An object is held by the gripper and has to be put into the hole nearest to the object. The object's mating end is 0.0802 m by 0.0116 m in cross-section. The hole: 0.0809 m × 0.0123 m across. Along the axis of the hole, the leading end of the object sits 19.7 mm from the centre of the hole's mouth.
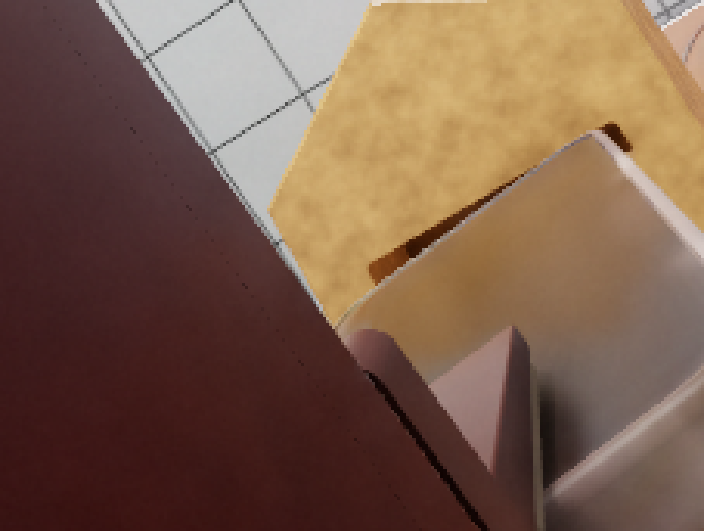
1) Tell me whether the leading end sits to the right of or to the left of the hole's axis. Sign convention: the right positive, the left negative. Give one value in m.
-0.0004
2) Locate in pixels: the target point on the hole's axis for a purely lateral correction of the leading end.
[480, 234]
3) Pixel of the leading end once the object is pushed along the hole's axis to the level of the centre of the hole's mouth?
[496, 216]
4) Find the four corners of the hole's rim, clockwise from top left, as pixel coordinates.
[365, 266], [614, 119], [640, 160], [387, 306]
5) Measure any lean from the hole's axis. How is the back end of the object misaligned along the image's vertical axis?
Tilted up
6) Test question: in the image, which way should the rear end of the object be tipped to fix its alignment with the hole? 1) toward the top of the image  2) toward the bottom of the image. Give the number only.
2
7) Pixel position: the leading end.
[479, 235]
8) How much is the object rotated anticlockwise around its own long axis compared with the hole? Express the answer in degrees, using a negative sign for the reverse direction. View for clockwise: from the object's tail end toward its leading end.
5
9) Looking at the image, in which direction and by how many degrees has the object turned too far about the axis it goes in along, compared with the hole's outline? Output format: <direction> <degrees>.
counterclockwise 5
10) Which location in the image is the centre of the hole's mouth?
[497, 215]
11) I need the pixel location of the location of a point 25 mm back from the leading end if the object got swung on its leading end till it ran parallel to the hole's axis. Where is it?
[453, 265]
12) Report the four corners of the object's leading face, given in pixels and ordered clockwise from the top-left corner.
[360, 296], [571, 139], [598, 175], [386, 332]
